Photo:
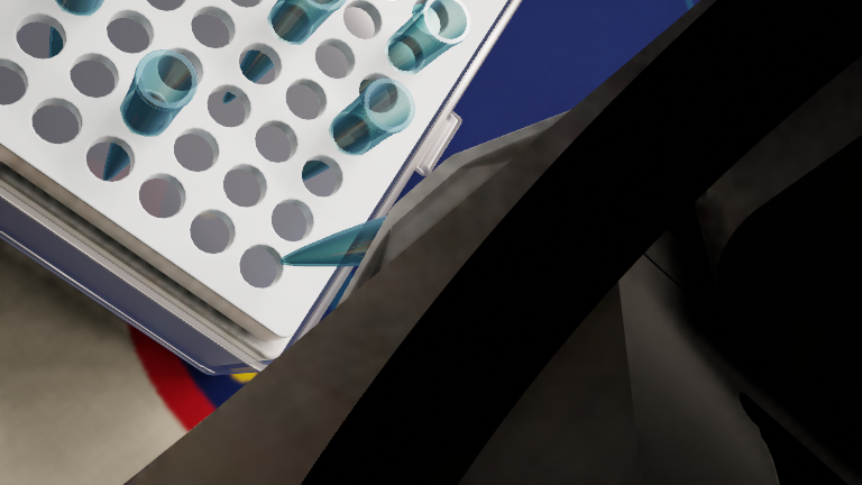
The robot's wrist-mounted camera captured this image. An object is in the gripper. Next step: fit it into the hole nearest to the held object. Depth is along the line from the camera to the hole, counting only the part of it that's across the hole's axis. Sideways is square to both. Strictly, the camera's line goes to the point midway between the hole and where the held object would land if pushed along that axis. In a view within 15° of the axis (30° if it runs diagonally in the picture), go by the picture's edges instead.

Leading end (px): x=283, y=260
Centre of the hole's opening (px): x=261, y=266
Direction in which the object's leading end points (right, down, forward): [-0.48, 0.09, 0.87]
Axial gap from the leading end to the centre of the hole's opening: 0.0049 m
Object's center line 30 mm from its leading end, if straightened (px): x=341, y=231
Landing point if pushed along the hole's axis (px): x=276, y=264
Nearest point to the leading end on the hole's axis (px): x=268, y=262
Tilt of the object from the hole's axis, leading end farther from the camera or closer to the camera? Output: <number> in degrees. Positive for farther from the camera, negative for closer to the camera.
-2
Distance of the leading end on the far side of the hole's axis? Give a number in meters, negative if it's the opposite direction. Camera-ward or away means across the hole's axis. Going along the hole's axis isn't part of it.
0.0025
